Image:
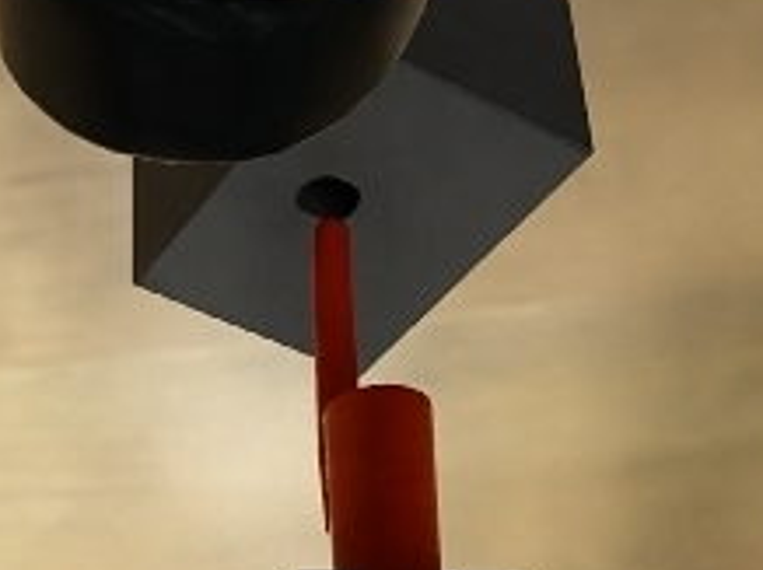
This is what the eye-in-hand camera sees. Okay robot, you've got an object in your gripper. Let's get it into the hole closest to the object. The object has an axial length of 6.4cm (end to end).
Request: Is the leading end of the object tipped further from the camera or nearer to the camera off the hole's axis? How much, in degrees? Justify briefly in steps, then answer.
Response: If it were straight, the object would be seen about 45° from end-on
It's seen about 56° from end-on
Its tail end leans 56 - 45 = 11° further from the camera, so its leading end points nearer to the camera
Answer: nearer, 11°

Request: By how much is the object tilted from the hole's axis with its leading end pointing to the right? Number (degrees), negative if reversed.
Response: 1
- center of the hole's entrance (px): (328, 198)
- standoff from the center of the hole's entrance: 2.9 mm
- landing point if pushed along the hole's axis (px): (329, 199)
